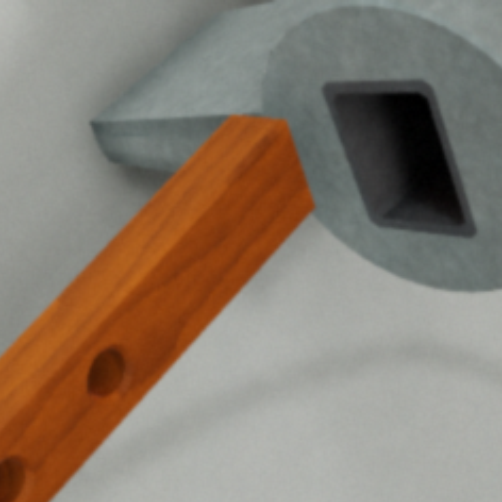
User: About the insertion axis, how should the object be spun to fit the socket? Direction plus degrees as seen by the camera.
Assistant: CCW 7°
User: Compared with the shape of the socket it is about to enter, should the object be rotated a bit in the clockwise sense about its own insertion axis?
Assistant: No
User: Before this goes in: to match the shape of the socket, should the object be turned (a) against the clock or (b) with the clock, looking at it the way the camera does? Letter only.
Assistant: a
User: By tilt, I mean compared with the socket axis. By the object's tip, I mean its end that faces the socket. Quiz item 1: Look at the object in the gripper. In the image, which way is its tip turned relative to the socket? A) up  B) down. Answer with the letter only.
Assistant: A
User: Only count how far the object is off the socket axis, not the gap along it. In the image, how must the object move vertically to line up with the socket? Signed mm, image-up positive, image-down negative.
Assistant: -11.7 mm
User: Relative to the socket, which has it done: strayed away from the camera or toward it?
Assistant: away
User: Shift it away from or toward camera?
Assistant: Toward
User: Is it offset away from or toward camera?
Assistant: Away
